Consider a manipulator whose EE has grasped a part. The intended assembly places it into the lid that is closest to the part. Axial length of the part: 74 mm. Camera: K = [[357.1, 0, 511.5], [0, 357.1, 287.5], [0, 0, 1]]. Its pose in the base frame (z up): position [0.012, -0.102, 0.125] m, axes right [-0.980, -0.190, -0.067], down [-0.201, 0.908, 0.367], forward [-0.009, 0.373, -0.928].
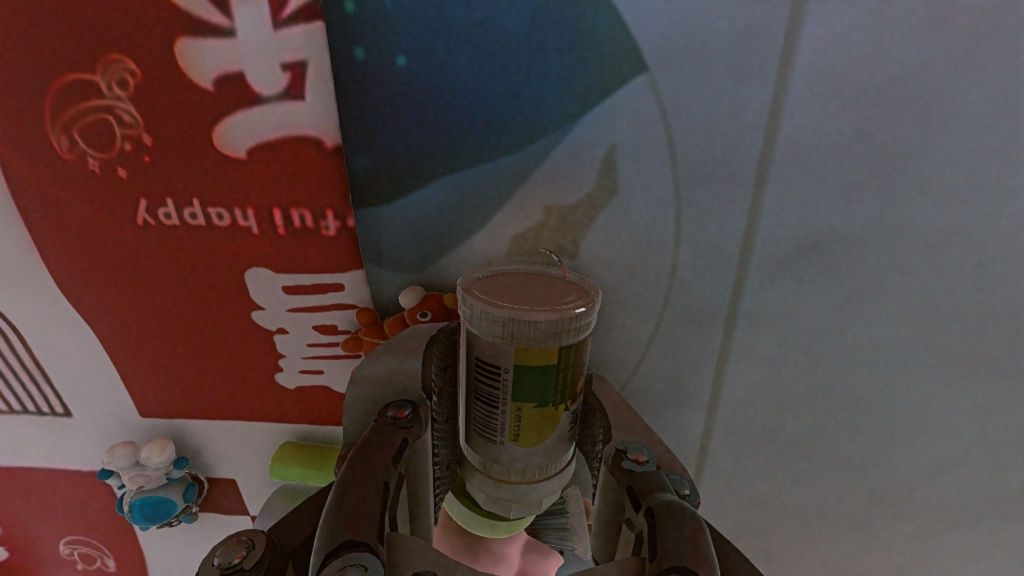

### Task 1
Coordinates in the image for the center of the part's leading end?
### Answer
[514, 470]

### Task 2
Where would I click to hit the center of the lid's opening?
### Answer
[496, 466]

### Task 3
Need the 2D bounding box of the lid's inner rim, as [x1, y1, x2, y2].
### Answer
[447, 428, 541, 515]

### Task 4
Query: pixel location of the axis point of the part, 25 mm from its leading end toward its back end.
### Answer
[518, 416]

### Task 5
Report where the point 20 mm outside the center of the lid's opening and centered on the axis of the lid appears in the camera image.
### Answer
[511, 428]

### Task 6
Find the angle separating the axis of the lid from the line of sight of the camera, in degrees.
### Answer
43

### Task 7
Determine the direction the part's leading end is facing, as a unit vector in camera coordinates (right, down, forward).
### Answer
[-0.06, 0.93, 0.35]

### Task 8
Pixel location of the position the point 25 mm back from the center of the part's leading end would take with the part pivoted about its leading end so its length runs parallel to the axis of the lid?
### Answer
[535, 420]

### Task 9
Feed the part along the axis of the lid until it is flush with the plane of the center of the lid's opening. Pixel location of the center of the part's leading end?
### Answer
[508, 483]

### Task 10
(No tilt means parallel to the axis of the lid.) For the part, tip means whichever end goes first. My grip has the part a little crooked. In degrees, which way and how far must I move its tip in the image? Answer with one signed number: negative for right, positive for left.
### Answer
13°

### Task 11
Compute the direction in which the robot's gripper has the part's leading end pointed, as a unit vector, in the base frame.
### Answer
[-0.13, 0.99, 0.02]

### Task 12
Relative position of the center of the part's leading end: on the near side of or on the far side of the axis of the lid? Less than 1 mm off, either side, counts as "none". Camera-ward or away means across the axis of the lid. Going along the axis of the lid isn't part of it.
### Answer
Near side

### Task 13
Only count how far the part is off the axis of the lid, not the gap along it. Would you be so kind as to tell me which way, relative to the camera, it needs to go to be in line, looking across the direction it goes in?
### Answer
Away from the camera

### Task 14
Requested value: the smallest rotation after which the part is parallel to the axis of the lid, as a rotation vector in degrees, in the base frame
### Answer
[-1, 0, -14]
